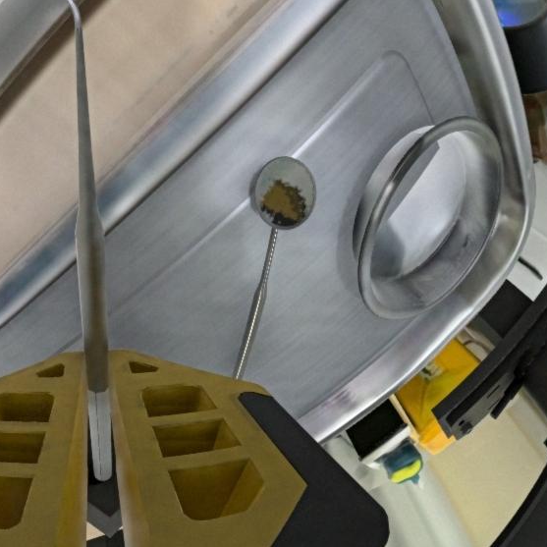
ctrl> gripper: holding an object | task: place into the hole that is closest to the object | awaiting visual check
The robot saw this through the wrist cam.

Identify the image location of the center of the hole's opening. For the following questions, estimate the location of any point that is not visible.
(93, 471)

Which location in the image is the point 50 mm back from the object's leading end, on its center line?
(97, 379)

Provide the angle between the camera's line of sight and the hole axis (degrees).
28°

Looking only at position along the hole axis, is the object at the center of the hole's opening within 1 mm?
Yes

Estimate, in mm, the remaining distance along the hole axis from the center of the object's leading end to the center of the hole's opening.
0.5 mm

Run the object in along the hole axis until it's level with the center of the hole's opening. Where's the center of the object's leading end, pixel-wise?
(103, 475)

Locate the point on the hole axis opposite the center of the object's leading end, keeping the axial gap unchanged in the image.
(93, 470)

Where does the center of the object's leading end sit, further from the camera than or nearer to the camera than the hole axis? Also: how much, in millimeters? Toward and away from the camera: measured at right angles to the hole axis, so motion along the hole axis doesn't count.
Nearer, 1.7 mm

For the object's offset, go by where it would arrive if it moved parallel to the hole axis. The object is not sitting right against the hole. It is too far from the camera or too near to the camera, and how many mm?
Too near to the camera, by 1.7 mm.

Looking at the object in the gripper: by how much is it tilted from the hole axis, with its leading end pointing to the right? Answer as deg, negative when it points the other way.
1

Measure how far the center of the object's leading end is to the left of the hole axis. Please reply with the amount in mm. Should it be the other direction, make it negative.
-3.1

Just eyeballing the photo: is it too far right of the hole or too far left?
It's too far right.

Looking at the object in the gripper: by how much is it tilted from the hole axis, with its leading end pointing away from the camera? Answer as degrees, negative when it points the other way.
0

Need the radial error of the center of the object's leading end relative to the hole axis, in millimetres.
3.5 mm
